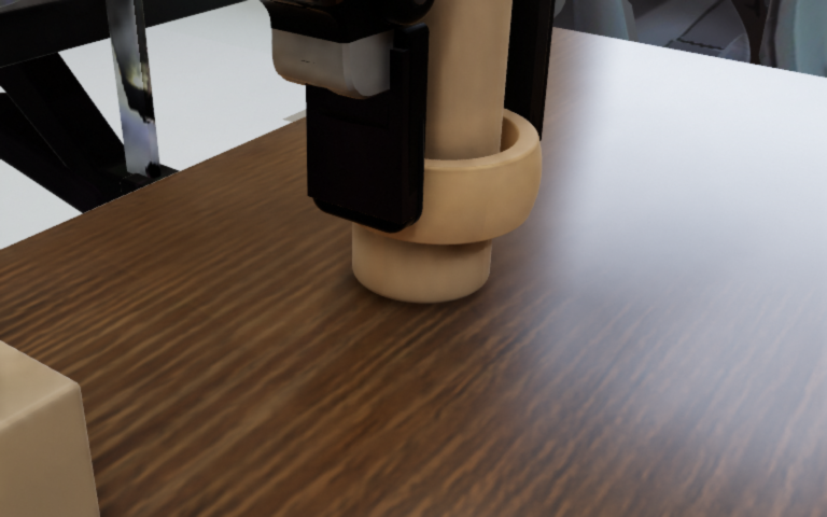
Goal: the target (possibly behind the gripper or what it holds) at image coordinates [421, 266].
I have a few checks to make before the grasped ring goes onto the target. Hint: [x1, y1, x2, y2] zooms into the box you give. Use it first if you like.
[280, 50, 620, 390]
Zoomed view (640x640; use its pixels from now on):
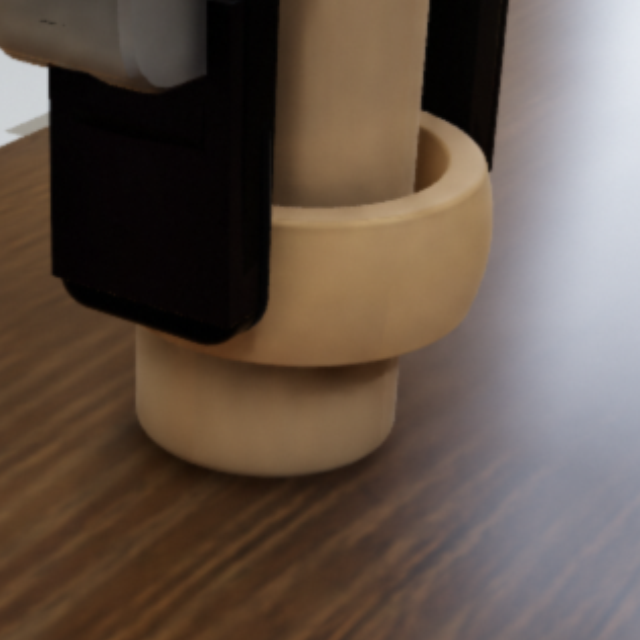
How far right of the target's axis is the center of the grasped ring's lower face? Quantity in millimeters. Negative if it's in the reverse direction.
2
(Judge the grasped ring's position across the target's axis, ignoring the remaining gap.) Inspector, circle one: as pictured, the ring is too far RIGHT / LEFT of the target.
Right
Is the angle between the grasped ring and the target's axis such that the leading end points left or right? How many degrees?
left, 1 deg
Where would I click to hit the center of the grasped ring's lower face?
(288, 283)
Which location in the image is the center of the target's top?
(265, 407)
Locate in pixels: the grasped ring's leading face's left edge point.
(103, 273)
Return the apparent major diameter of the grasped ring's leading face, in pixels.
373 px
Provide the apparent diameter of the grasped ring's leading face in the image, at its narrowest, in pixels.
158 px
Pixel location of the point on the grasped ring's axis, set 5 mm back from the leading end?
(291, 242)
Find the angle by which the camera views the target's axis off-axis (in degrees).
61 deg
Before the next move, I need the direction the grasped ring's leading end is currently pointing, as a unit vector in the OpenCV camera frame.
[-0.04, 0.88, 0.48]
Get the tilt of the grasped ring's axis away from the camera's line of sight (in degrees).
65 deg
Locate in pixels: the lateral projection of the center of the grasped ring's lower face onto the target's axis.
(271, 283)
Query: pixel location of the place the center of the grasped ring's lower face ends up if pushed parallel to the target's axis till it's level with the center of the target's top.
(282, 408)
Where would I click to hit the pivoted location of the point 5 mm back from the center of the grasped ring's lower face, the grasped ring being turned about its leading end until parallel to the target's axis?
(290, 241)
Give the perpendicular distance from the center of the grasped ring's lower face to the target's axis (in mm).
2 mm
